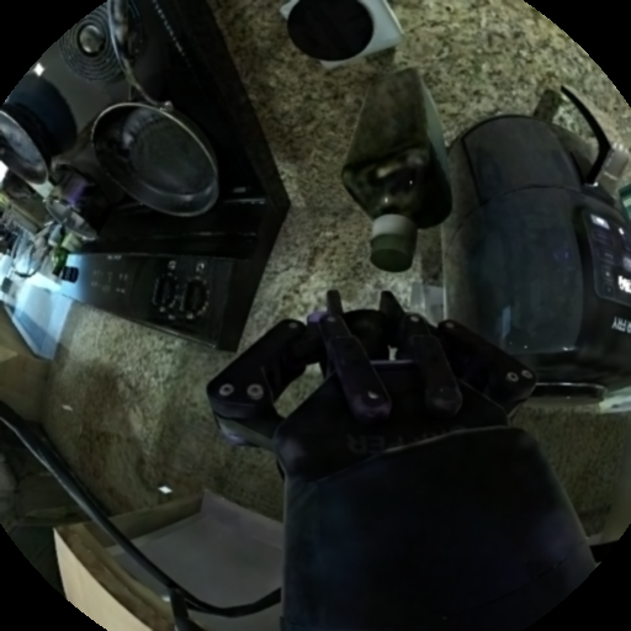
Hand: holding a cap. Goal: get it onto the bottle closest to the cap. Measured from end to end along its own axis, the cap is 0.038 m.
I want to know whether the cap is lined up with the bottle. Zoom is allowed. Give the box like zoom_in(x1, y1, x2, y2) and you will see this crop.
zoom_in(320, 210, 500, 390)
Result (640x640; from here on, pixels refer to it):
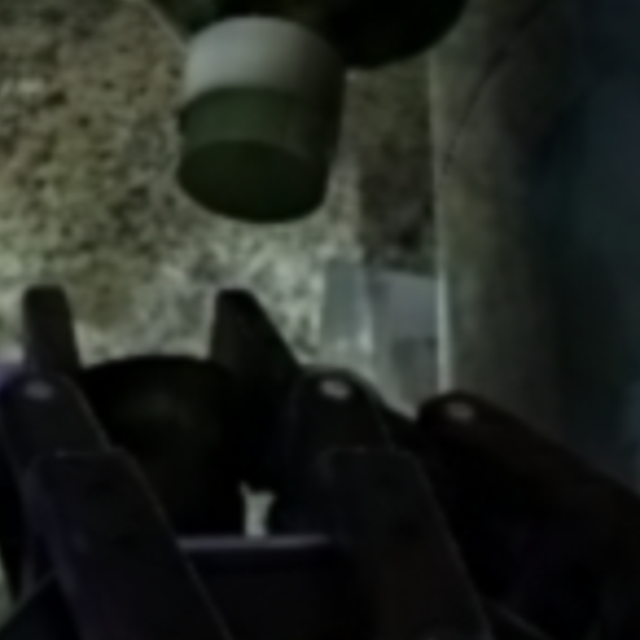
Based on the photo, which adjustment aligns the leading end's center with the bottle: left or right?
Right
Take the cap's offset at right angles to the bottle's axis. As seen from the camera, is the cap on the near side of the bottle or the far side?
far
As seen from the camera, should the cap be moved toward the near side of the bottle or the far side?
near
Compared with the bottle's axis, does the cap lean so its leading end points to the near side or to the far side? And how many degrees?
1° to the far side
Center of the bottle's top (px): [251, 184]
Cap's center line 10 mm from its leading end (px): [151, 444]
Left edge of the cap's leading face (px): [59, 392]
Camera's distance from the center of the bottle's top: 16.8 cm
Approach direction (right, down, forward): [0.25, -0.92, 0.30]
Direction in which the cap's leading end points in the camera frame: [0.00, -0.93, 0.37]
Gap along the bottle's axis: 37.9 mm
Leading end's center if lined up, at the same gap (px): [220, 382]
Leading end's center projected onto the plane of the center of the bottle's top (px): [183, 201]
